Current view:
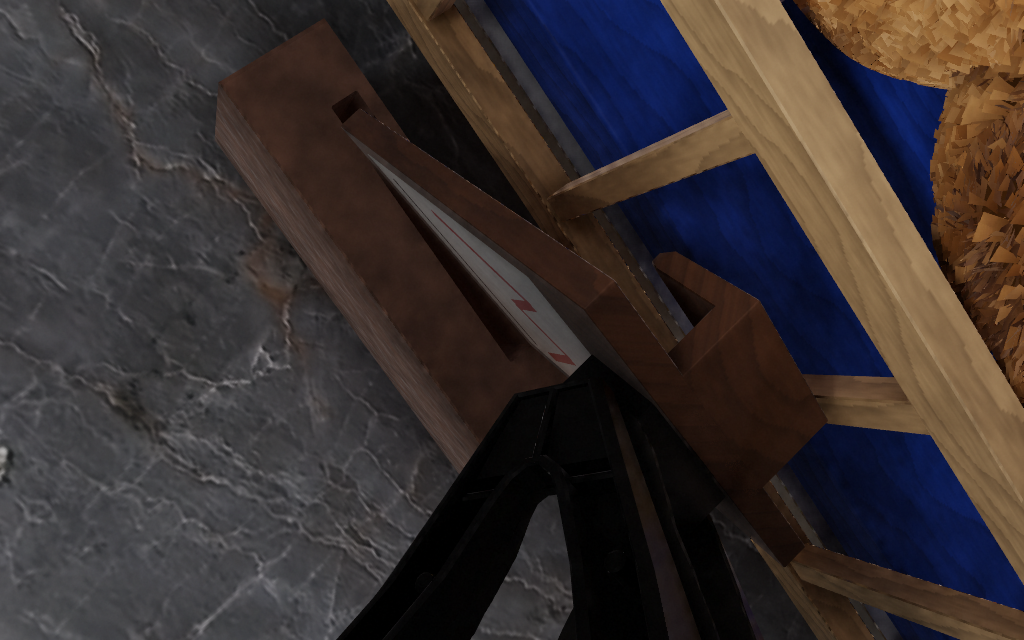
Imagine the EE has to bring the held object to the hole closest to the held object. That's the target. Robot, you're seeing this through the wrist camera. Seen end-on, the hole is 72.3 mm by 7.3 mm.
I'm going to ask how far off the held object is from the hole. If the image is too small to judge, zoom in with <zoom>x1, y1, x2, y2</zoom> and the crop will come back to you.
<zoom>200, 20, 800, 620</zoom>
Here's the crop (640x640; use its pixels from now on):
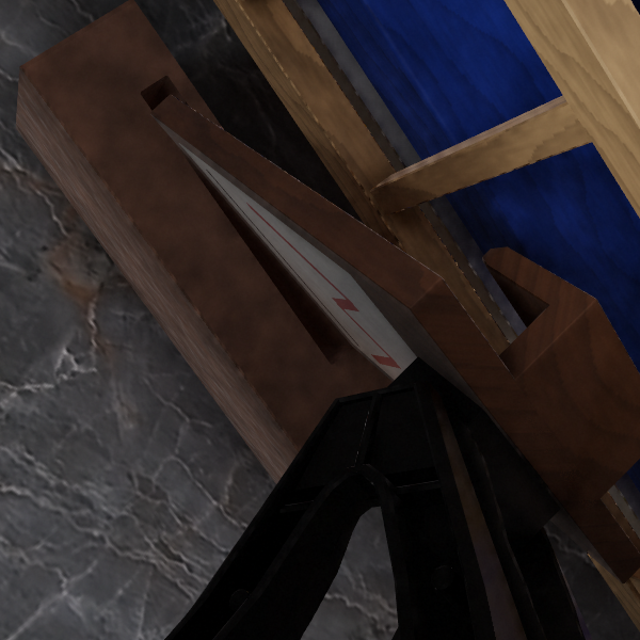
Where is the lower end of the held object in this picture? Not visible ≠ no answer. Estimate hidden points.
(271, 234)
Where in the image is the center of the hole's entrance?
(251, 223)
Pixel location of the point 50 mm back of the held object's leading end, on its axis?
(410, 346)
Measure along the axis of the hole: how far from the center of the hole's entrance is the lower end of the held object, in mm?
26 mm
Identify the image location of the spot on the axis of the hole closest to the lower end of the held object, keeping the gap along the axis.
(283, 206)
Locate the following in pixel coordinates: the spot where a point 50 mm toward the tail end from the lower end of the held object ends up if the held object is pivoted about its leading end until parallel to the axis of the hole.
(359, 194)
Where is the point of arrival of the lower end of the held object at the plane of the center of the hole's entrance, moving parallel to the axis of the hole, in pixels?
(240, 248)
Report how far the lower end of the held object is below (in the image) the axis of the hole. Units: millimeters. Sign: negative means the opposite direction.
6
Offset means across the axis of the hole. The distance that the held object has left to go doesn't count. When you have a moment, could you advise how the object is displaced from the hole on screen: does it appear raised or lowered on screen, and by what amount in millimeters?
Lowered, 6 mm
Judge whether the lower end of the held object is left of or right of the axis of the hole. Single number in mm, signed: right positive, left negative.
-2
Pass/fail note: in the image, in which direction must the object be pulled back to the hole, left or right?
Right
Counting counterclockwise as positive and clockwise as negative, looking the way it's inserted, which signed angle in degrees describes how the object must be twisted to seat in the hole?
-11°
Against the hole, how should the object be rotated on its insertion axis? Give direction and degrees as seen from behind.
Clockwise 11°
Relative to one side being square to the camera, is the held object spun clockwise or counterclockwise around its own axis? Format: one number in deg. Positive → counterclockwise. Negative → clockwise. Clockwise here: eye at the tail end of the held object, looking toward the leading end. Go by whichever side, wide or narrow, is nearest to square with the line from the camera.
-9
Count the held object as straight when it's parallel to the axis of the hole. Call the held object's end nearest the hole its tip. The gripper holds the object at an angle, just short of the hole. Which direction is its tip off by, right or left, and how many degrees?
Left, 12 degrees
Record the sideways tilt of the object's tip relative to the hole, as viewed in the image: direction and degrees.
Left, 12°
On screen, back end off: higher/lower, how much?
Lower, 26°
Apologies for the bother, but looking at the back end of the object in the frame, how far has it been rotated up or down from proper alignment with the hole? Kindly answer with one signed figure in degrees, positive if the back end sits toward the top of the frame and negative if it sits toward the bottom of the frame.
-26°
